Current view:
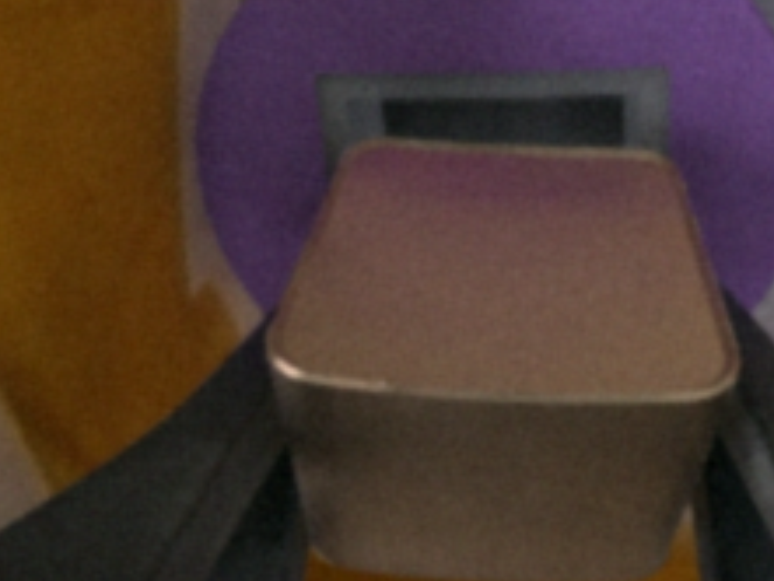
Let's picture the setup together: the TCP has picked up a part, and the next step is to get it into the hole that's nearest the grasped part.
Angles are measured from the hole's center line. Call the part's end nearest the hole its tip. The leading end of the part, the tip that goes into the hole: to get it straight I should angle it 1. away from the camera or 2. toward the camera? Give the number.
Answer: 1

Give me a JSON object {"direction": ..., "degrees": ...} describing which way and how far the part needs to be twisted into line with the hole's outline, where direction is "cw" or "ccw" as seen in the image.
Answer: {"direction": "ccw", "degrees": 5}

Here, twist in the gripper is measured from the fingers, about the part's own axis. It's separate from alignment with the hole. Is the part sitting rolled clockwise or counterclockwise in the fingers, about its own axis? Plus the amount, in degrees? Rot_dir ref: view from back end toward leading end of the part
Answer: 3° clockwise
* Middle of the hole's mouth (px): (496, 208)
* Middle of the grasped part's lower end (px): (506, 251)
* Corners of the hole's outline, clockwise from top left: (343, 98), (641, 93), (633, 299), (371, 298)
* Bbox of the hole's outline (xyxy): [343, 93, 641, 299]
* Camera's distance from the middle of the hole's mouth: 12.6 cm
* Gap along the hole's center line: 12.2 mm
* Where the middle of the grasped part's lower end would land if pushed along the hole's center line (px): (509, 211)
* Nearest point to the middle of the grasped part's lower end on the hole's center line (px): (491, 249)
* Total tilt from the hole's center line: 4°
